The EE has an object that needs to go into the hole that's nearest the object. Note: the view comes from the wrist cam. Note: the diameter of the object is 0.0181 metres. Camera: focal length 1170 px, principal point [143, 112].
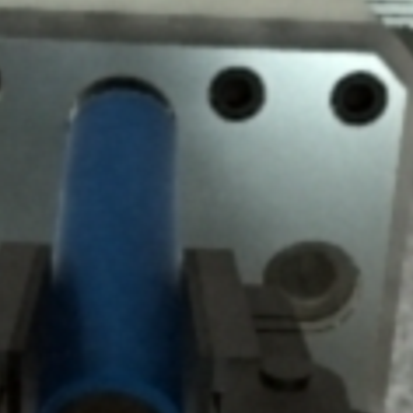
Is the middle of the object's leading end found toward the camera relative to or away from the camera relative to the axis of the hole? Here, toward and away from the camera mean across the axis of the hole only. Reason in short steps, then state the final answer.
Leading end at [122, 134], hole at [121, 128]
Gap along the axis ≈ 8.5 mm
Pushed straight in, it lands at [123, 117]
Its miss has a component of 10.8 px toward the camera
Scale that way ≈ 5.46 px/mm
Offset = 10.8 / 5.46 = 2.0 mm
Answer: toward
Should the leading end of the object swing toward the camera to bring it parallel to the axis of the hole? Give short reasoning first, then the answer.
If it were straight, the object would be seen about 20° from end-on
It's seen about 34° from end-on
Its rear end leans 34 - 20 = 14° away from the camera, so its leading end points toward the camera
Answer: no
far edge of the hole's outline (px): [120, 178]
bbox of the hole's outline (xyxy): [68, 77, 174, 177]
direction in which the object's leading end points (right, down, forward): [0.01, -0.55, 0.84]
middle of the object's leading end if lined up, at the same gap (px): [121, 145]
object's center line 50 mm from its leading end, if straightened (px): [120, 267]
